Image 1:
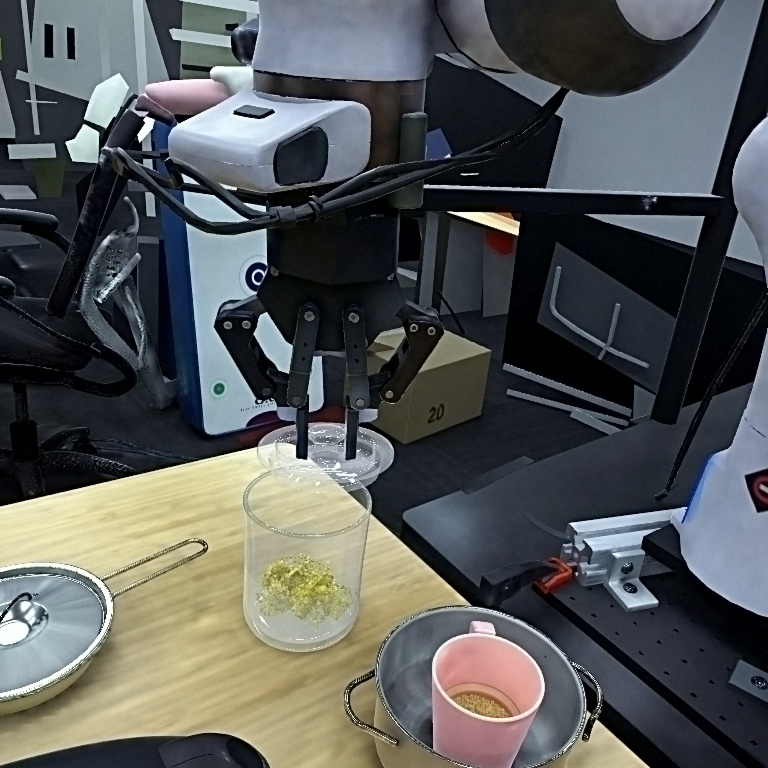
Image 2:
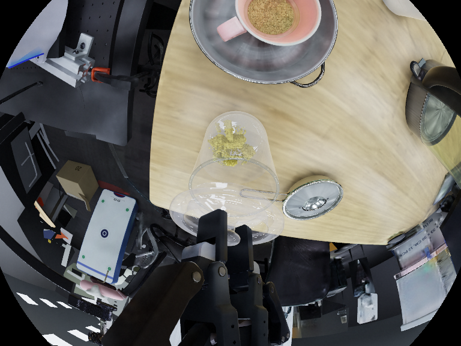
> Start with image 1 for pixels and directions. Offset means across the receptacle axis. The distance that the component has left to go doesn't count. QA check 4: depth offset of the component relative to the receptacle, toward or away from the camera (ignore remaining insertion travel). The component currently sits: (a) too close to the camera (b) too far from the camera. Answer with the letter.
a
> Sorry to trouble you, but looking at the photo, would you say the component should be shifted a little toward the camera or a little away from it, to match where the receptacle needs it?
away
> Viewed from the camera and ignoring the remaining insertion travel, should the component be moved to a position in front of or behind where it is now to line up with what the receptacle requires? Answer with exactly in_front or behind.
behind
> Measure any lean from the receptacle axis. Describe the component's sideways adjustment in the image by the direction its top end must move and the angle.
Right, 2°
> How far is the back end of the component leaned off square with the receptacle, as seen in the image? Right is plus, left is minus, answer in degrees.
-2°
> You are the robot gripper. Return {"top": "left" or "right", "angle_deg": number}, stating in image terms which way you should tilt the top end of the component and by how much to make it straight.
{"top": "right", "angle_deg": 2}
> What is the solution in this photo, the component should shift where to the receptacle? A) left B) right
A
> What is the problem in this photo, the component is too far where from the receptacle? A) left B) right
B
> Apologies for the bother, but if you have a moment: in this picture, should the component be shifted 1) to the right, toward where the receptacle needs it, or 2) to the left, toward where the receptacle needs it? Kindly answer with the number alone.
2
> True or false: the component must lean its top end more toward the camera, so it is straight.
True
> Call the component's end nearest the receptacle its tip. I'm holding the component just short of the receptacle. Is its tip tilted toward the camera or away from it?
Toward the camera.
